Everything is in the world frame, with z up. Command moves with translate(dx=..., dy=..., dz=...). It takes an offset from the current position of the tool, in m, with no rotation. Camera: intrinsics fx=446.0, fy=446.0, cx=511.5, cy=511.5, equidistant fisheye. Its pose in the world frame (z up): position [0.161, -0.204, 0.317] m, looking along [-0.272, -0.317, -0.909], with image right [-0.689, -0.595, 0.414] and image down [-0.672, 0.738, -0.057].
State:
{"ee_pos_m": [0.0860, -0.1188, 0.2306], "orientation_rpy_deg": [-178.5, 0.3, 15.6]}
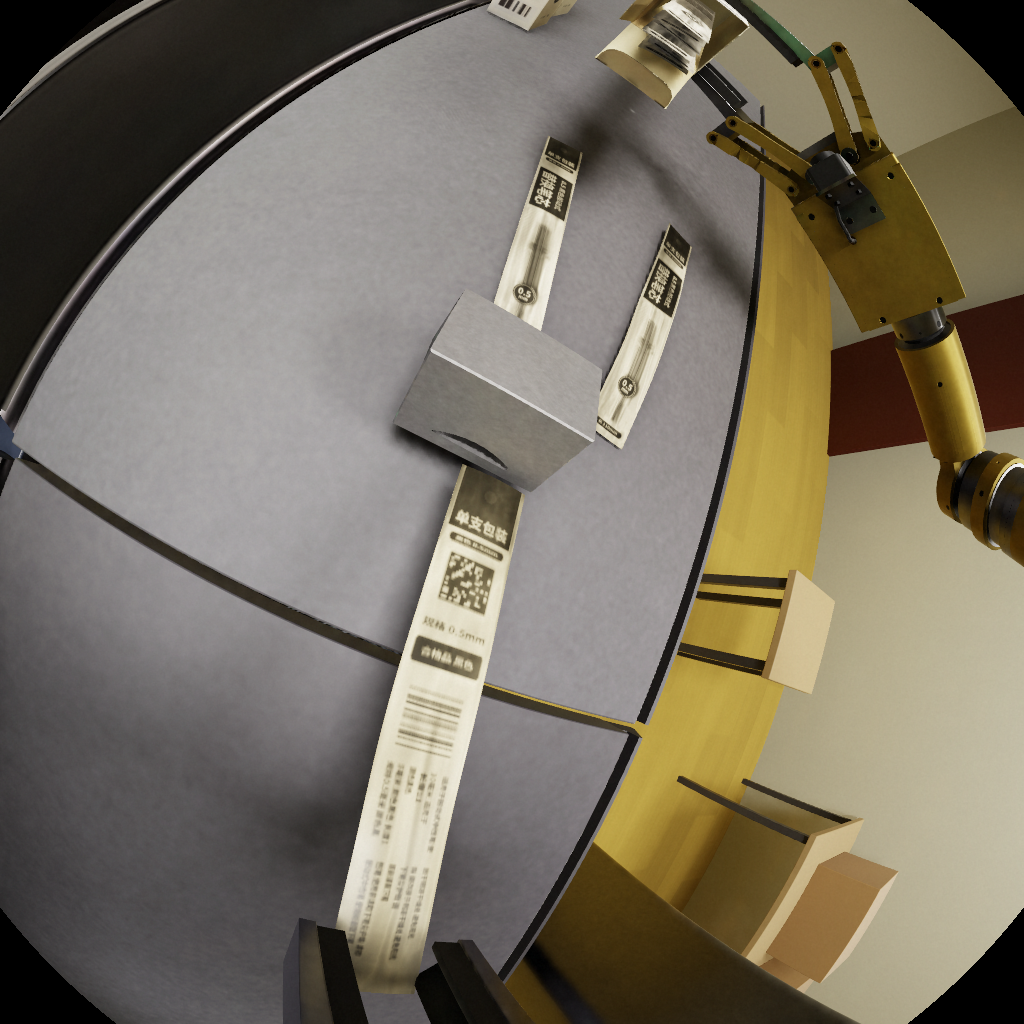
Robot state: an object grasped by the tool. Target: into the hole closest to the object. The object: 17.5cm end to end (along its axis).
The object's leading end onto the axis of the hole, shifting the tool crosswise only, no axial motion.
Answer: translate(dx=0.0128, dy=0.0025, dz=0.0034)

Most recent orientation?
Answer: [-178.5, 0.3, 15.6]
